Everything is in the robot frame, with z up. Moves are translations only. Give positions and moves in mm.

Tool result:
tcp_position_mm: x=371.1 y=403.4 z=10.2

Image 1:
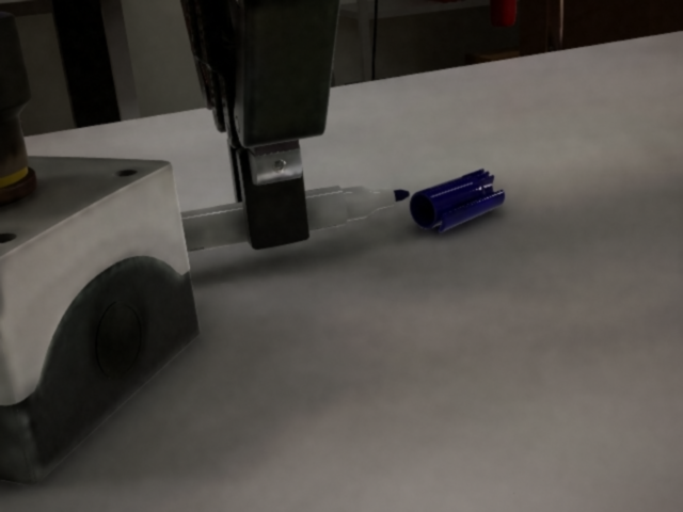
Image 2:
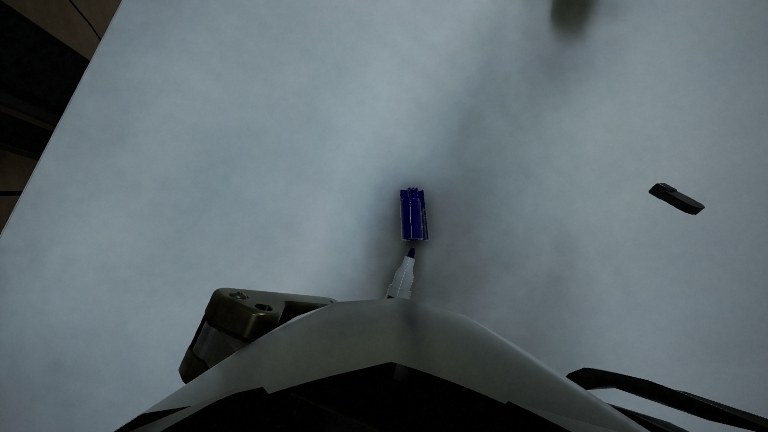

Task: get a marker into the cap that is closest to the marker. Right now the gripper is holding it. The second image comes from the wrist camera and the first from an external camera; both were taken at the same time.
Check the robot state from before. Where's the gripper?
x=371.1 y=403.4 z=10.2
